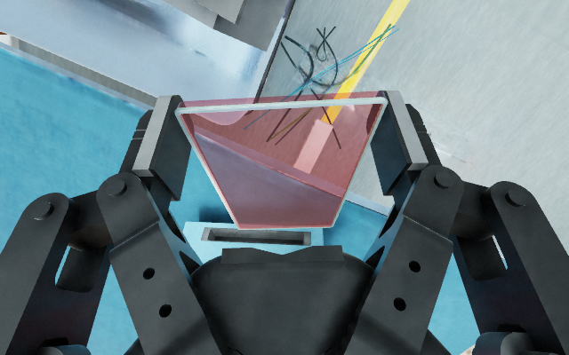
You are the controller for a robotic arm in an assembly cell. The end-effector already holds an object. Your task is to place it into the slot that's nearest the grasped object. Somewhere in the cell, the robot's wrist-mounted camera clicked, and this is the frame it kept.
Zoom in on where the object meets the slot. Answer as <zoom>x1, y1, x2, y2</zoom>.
<zoom>110, 30, 370, 290</zoom>
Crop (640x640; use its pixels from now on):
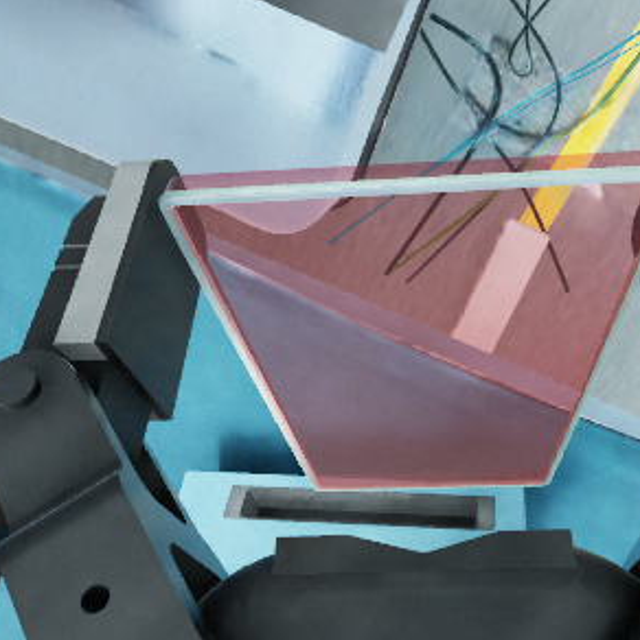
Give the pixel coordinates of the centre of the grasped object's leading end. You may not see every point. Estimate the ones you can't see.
(432, 481)
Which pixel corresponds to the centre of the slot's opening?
(359, 507)
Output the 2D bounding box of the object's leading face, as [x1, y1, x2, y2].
[317, 469, 548, 493]
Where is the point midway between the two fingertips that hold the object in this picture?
(417, 182)
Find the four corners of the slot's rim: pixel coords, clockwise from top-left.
(245, 487), (479, 497), (479, 528), (238, 517)
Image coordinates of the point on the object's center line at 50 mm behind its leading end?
(428, 406)
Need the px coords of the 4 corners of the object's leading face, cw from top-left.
(319, 475), (545, 469), (548, 487), (317, 493)
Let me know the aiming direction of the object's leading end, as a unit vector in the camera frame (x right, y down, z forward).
[0.02, 0.55, 0.84]
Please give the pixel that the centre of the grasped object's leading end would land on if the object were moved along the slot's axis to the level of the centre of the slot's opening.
(432, 499)
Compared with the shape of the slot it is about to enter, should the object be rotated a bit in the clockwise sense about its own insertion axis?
Yes
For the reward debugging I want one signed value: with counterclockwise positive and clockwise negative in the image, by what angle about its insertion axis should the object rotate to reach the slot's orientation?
-4°
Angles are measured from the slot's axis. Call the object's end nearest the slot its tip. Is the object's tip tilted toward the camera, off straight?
No.
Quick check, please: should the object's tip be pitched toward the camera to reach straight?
Yes
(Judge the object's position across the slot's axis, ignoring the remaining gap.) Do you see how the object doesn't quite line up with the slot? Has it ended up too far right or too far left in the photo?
It's ended up too far right.
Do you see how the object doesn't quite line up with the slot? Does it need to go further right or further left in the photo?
It needs to go further left.
